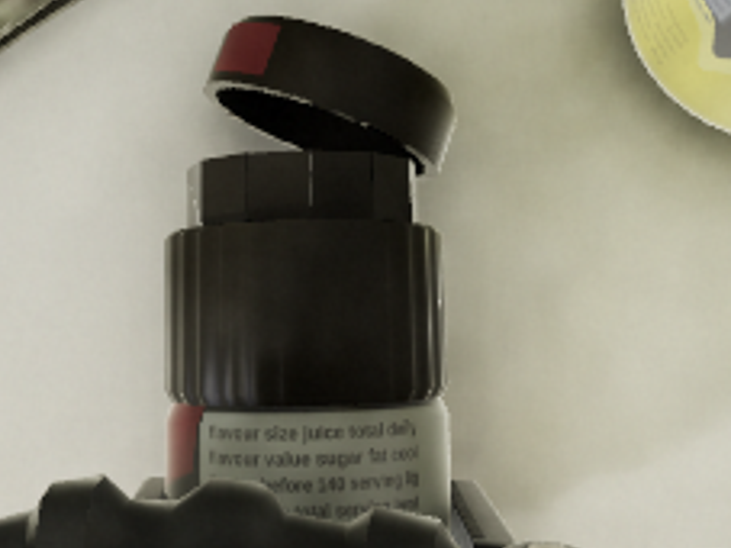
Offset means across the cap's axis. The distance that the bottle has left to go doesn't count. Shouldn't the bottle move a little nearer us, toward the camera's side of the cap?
No
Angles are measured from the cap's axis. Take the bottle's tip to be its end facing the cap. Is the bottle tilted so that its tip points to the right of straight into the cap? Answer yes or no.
no
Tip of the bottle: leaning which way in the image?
Left
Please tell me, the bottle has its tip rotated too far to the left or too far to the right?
Too far to the left.
